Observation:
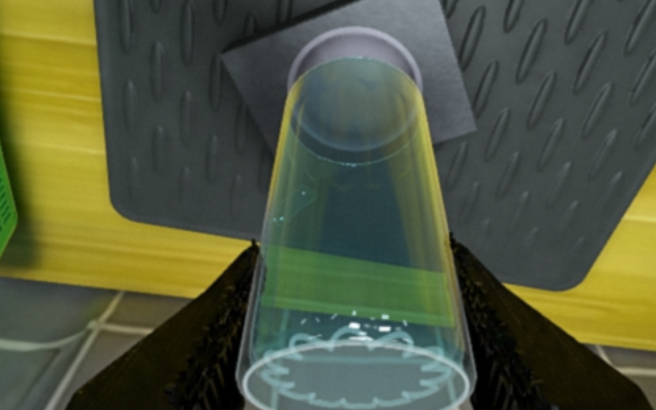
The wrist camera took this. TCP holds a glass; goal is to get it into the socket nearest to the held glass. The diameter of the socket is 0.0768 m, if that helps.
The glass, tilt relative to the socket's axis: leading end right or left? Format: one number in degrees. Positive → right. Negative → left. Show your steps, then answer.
Leading end at (354, 115)
50 mm back along its center line: (354, 183)
If it were straight, that would be at (352, 166)
The difference has a component of 3.4 px right
At about 2.22 px/mm, that's 3.4 / 2.22 = 1.5 mm
Its tail end leans asin(1.5 / 50) = 2° that way, so its leading end points left
Final answer: -2

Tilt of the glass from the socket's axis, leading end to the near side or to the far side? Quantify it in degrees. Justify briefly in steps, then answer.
If it were straight, the glass would be seen about 27° from end-on
It's seen about 38° from end-on
Its tail end leans 38 - 27 = 11° to the far side, so its leading end points to the near side
Final answer: near side, 11°

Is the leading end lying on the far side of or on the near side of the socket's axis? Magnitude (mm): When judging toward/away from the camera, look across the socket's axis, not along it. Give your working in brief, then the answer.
Leading end at (354, 115), socket at (354, 93)
Gap along the axis ≈ 32.7 mm
Pushed straight in, it lands at (355, 92)
Its miss has a component of 1.1 px to the near side
Scale that way ≈ 1.48 px/mm
Offset = 1.1 / 1.48 = 0.7 mm
Final answer: near side, 0.7 mm

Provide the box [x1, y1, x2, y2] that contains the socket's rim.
[293, 32, 416, 146]

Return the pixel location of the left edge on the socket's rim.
(292, 90)

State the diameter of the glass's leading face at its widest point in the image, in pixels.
138 px

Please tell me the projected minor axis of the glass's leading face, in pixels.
109 px

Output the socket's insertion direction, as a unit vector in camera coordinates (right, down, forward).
[0.03, -0.46, 0.89]

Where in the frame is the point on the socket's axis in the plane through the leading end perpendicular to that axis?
(353, 117)
